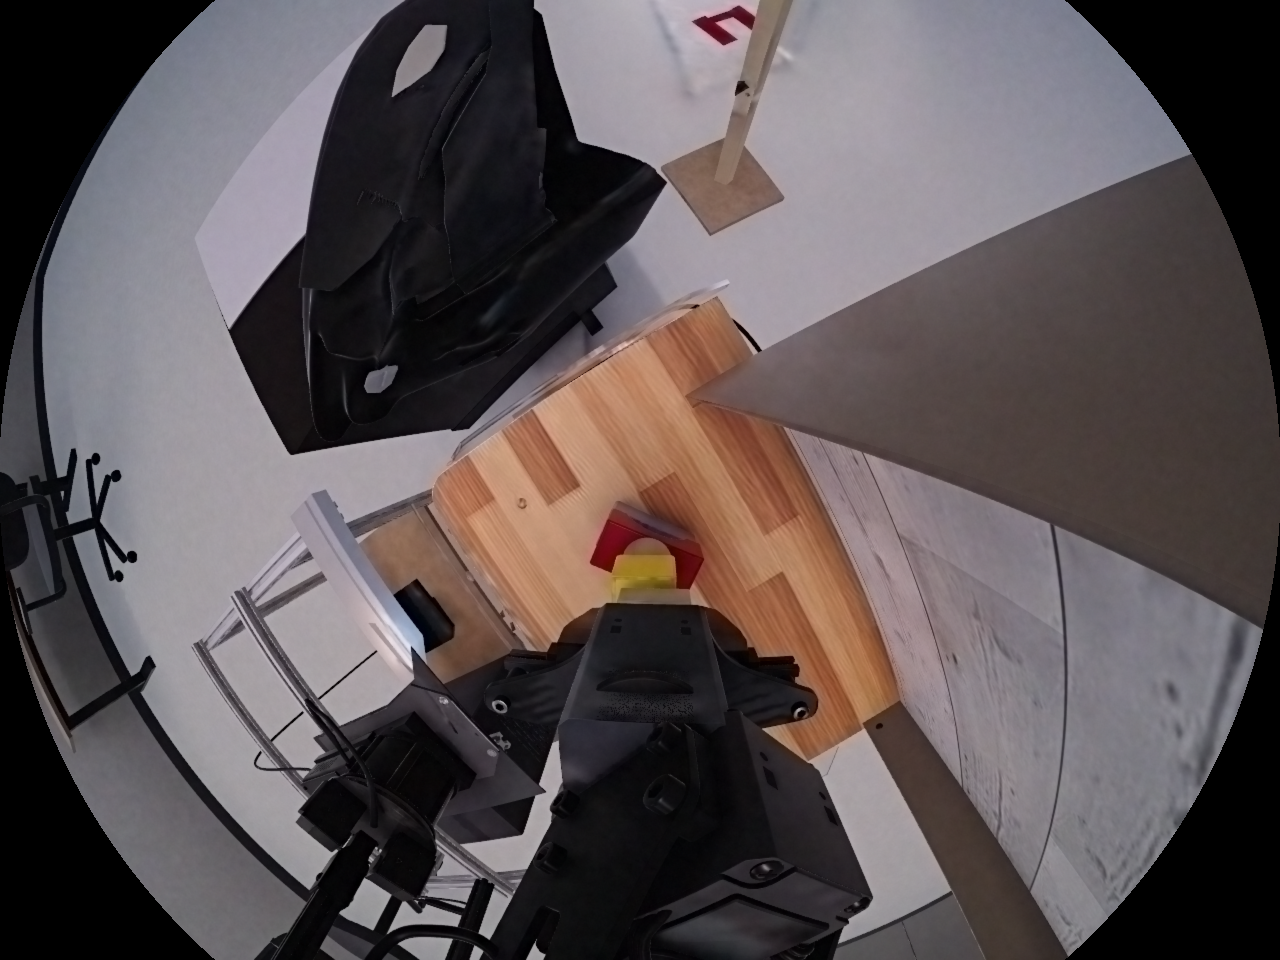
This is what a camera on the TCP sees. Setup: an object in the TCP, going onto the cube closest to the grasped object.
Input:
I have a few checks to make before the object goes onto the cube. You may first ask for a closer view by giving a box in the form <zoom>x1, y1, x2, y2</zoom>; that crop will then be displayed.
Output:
<zoom>560, 540, 700, 680</zoom>
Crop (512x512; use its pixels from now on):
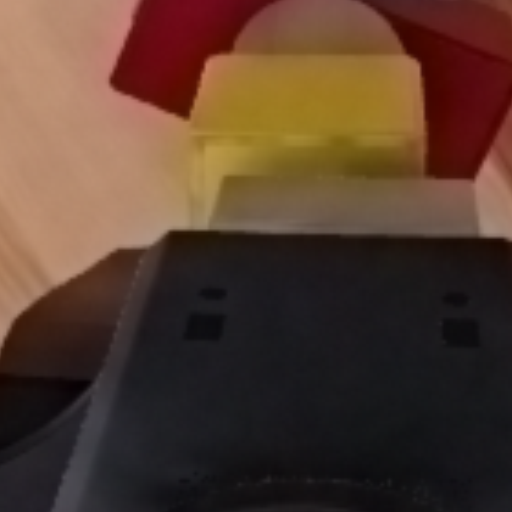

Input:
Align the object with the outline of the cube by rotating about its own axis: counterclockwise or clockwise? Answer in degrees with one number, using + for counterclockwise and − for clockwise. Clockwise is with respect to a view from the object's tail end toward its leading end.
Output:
0

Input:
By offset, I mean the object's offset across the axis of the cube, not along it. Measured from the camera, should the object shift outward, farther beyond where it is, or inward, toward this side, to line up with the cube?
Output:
Inward
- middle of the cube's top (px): [303, 249]
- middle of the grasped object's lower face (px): [344, 287]
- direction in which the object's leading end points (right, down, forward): [0.04, -0.15, 0.99]
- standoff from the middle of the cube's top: 3.4 mm
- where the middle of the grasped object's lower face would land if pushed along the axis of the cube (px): [345, 274]
